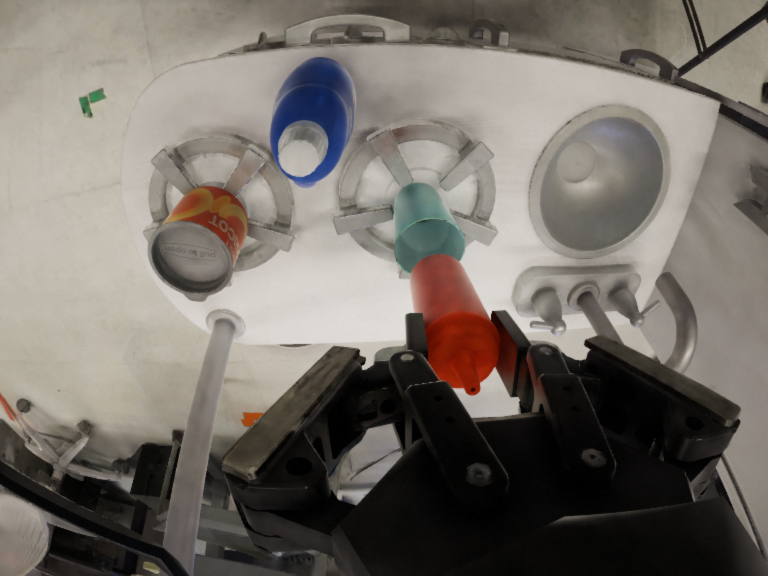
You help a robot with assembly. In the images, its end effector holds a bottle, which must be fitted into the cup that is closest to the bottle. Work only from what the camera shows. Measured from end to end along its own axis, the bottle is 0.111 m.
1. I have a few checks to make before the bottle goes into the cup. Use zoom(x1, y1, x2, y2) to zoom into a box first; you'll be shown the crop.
zoom(250, 90, 640, 480)
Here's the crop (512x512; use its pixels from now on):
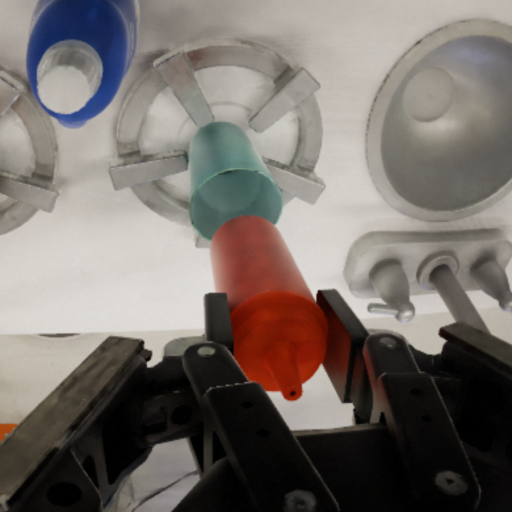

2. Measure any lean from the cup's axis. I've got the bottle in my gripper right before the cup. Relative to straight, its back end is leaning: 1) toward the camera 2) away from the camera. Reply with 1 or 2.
1

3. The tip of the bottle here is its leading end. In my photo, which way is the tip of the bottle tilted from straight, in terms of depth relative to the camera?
Away from the camera

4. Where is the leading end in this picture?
[247, 250]

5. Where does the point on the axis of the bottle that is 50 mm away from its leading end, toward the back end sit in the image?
[262, 296]

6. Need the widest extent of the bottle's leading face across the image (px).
75 px

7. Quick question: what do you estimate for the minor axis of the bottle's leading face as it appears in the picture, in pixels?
70 px

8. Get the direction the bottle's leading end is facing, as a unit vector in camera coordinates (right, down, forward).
[0.01, -0.36, 0.93]

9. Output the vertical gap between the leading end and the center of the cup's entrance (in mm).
34.4 mm

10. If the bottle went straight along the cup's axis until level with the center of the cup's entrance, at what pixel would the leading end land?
[235, 209]

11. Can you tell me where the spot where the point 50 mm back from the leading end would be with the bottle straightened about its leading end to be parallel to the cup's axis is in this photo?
[268, 330]
